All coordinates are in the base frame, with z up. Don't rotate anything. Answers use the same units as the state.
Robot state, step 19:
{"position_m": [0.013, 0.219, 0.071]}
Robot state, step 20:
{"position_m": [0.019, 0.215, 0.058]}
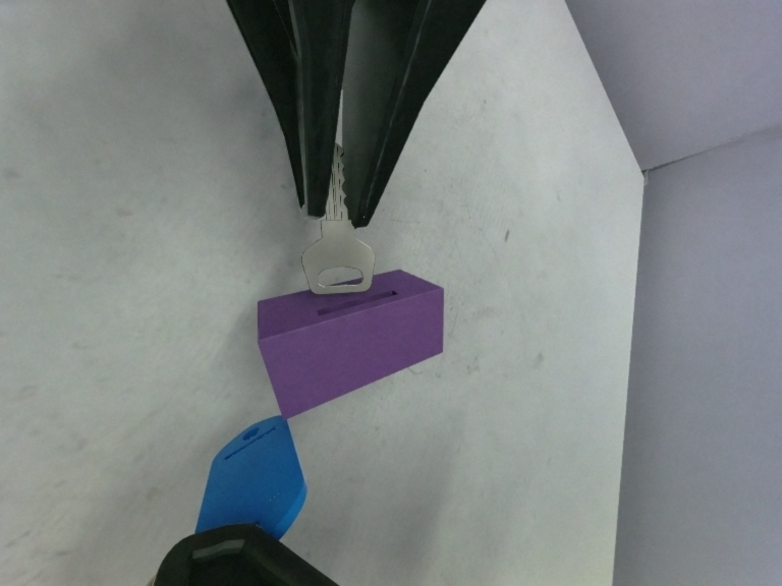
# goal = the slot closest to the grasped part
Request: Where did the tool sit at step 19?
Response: [0.013, 0.219, 0.071]
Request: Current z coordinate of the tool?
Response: 0.058 m
